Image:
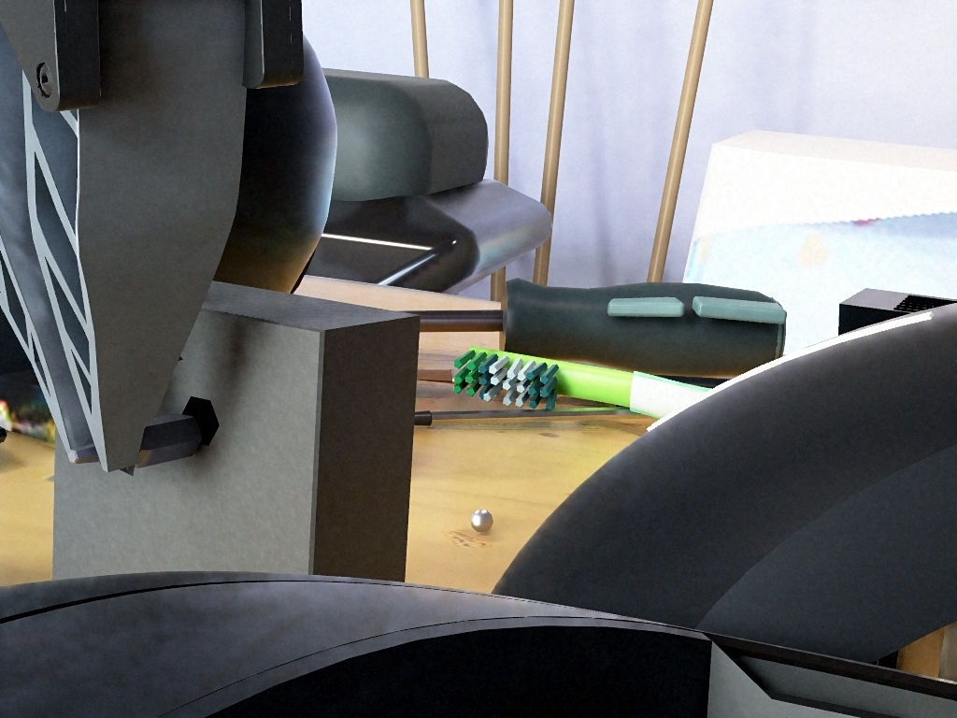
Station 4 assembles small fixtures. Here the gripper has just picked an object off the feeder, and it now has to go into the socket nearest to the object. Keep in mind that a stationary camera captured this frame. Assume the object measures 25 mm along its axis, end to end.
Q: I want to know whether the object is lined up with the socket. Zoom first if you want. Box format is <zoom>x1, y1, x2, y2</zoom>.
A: <zoom>0, 330, 230, 560</zoom>
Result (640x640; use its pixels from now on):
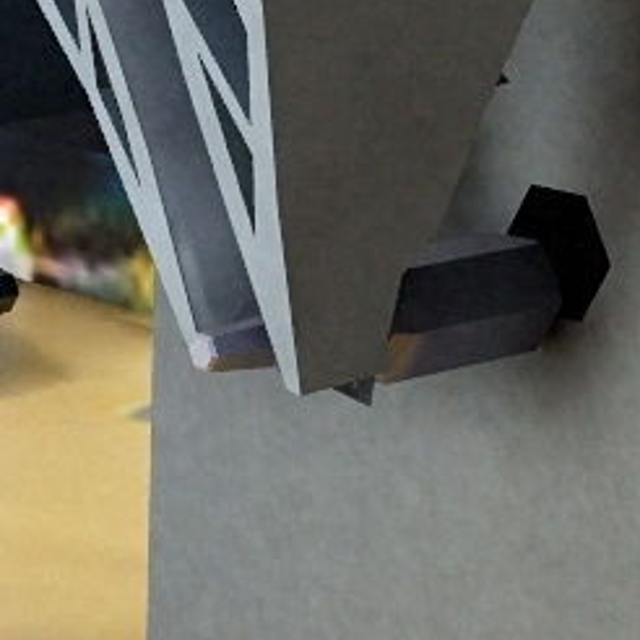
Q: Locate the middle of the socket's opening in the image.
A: (556, 253)
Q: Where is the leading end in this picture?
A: (524, 289)
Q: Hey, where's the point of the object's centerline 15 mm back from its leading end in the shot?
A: (336, 328)
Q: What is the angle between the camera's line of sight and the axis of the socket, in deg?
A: 44°
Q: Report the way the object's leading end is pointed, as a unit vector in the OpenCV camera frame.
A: [0.52, -0.10, 0.85]
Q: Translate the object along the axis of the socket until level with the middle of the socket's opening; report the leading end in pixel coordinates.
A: (532, 287)
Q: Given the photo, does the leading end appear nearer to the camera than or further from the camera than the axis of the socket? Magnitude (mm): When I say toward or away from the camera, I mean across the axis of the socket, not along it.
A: Further, 2 mm
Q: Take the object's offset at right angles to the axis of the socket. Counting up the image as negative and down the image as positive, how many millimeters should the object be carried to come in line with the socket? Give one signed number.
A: -2 mm
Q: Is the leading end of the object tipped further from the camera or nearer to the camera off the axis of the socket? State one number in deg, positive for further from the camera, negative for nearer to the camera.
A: 2
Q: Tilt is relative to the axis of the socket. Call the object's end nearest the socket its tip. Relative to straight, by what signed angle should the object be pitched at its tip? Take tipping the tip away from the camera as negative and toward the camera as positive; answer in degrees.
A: +2°
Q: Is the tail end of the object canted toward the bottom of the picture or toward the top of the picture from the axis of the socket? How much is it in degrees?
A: 0°
